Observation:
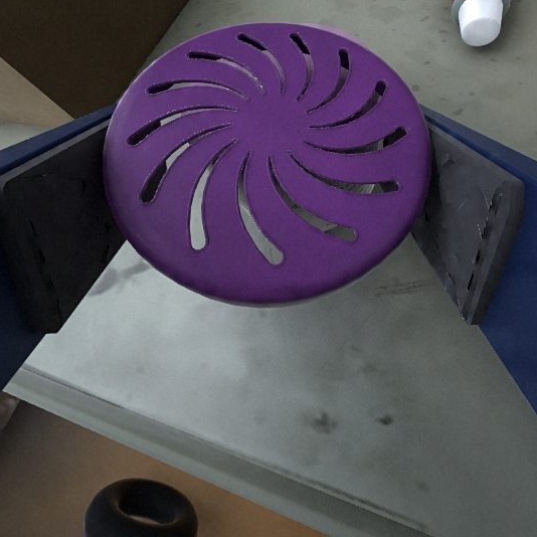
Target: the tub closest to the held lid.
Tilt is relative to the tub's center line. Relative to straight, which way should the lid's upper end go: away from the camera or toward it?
Its upper end should go away from the camera.
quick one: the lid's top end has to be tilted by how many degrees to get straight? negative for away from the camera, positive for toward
-7°
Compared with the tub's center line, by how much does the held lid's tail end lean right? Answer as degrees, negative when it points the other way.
12
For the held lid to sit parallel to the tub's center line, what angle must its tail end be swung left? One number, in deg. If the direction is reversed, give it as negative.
12
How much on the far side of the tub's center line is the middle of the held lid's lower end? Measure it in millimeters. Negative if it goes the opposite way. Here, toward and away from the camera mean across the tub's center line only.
-25.1
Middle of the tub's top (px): (276, 86)
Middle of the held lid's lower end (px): (272, 145)
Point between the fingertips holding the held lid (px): (274, 143)
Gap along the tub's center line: 7.7 mm
